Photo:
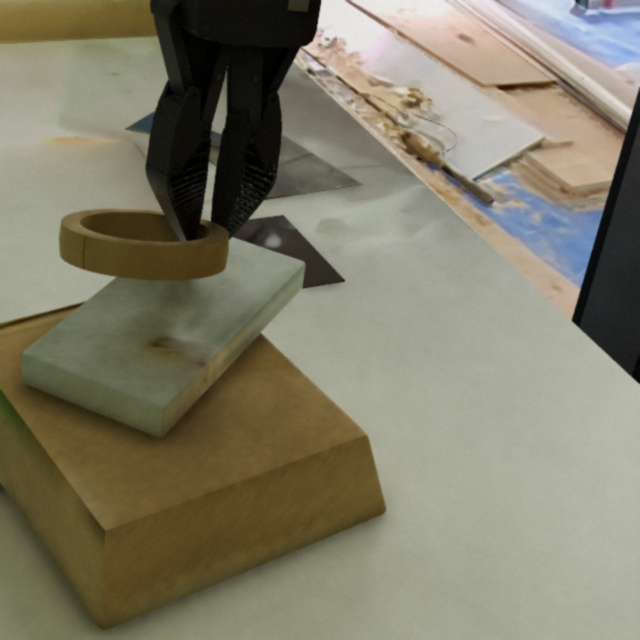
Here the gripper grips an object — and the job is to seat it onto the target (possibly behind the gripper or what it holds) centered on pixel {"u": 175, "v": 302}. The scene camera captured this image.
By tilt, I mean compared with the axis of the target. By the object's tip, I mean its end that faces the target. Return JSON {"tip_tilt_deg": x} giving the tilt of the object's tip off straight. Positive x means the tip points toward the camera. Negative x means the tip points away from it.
{"tip_tilt_deg": 18}

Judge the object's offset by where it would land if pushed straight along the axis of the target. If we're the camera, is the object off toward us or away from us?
away from us

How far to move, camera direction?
8.5 mm toward the camera.

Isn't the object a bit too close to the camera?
No

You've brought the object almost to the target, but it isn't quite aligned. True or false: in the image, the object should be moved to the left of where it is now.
False

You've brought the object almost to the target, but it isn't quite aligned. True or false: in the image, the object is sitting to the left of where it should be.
True
